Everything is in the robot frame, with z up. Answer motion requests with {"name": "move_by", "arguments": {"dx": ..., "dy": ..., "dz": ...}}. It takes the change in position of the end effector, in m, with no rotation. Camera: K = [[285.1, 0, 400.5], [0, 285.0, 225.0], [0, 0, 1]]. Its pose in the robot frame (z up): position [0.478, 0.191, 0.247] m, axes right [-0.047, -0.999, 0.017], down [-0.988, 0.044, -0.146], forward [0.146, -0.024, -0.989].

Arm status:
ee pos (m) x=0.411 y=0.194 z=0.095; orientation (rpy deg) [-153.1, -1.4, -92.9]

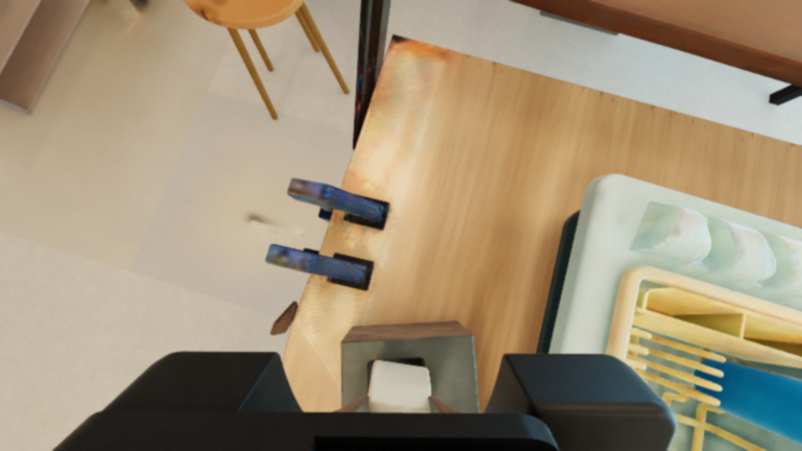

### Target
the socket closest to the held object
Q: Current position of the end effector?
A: x=0.411 y=0.194 z=0.095
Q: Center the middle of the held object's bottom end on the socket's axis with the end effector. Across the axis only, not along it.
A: {"name": "move_by", "arguments": {"dx": 0.001, "dy": 0.000, "dz": 0.000}}
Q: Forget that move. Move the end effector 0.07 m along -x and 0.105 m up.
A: {"name": "move_by", "arguments": {"dx": -0.070, "dy": 0.000, "dz": 0.105}}
